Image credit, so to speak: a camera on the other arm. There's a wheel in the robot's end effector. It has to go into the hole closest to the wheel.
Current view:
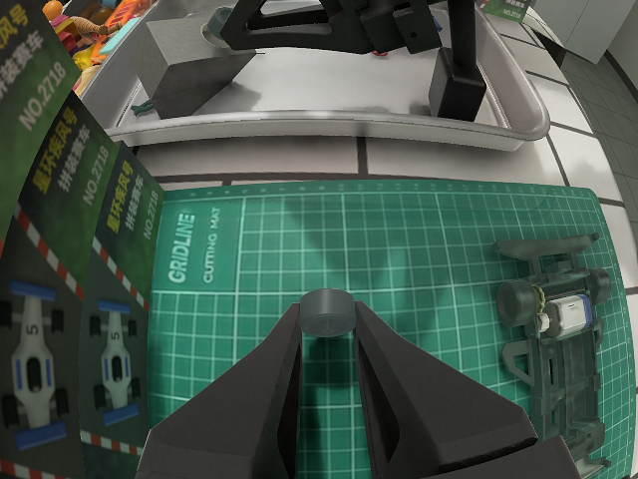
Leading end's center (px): [223, 30]
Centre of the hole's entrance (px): [217, 35]
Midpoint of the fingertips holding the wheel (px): [233, 33]
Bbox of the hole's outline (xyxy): [202, 23, 232, 47]
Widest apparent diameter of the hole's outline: 33 px
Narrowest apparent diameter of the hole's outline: 20 px
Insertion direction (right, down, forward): [-0.69, 0.22, 0.69]
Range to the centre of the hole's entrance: 20.3 cm
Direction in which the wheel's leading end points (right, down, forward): [-0.64, 0.26, 0.72]
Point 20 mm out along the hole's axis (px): [235, 13]
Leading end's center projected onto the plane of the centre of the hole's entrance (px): [215, 40]
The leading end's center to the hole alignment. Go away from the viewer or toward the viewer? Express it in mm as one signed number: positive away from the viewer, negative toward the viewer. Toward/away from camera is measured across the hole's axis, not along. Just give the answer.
6.7
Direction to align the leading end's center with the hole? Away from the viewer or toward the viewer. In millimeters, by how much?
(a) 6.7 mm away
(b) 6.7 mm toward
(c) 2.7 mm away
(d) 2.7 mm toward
a
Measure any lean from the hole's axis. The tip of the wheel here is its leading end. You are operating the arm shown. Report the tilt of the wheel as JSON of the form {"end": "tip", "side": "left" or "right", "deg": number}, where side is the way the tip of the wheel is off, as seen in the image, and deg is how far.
{"end": "tip", "side": "right", "deg": 4}
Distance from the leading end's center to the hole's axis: 6.8 mm
